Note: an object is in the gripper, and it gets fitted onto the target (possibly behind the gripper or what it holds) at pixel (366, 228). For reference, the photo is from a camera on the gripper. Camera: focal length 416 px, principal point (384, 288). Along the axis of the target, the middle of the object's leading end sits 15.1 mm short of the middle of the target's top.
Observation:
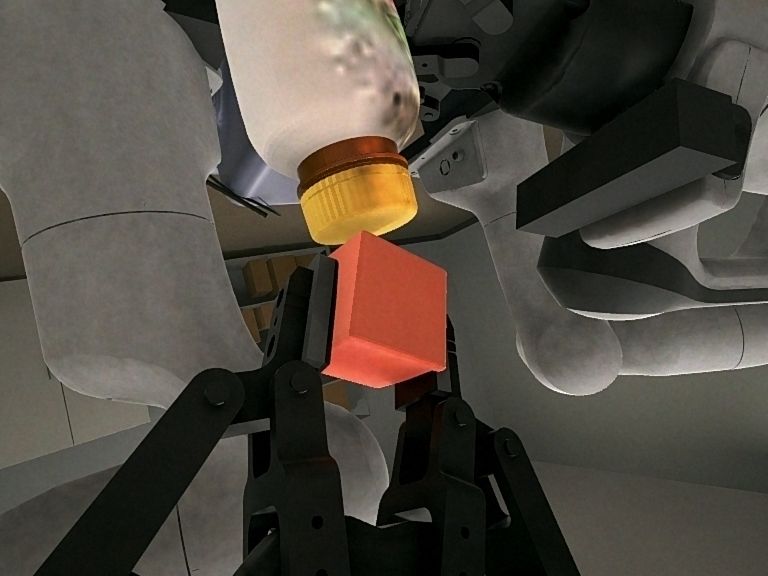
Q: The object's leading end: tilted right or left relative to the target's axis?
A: Right
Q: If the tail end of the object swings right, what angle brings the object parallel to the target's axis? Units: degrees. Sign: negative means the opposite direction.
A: 18
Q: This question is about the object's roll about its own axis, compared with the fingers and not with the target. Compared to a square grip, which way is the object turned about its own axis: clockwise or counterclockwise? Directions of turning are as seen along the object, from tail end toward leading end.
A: Clockwise
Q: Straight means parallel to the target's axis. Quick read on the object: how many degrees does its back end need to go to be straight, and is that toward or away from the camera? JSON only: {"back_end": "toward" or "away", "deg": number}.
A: {"back_end": "away", "deg": 25}
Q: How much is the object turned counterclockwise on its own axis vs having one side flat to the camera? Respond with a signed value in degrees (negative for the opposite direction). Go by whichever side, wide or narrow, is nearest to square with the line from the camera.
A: -33
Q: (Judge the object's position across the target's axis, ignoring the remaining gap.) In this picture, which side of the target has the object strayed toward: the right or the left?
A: It has strayed toward the left.
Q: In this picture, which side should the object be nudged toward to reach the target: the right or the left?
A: It should be nudged toward the right.
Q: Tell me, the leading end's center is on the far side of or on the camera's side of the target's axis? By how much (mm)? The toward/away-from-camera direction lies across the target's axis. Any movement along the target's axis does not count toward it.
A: 0 mm
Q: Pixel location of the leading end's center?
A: (375, 270)
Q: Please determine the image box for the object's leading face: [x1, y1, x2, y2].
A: [306, 226, 448, 302]
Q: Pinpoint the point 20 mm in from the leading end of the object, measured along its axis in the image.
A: (370, 323)
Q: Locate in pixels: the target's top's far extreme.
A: (369, 239)
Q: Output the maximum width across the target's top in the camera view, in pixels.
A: 107 px
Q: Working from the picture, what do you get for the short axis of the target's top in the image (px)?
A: 25 px
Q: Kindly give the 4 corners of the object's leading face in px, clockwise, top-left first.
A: (306, 270), (363, 226), (448, 269), (385, 302)
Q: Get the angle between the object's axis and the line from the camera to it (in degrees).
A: 59°
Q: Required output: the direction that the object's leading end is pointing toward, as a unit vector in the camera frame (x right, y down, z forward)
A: [0.08, -0.88, 0.47]
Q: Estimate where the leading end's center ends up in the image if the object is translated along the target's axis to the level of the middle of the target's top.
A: (364, 229)
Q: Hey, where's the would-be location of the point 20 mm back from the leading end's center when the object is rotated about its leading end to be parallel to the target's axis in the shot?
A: (391, 326)
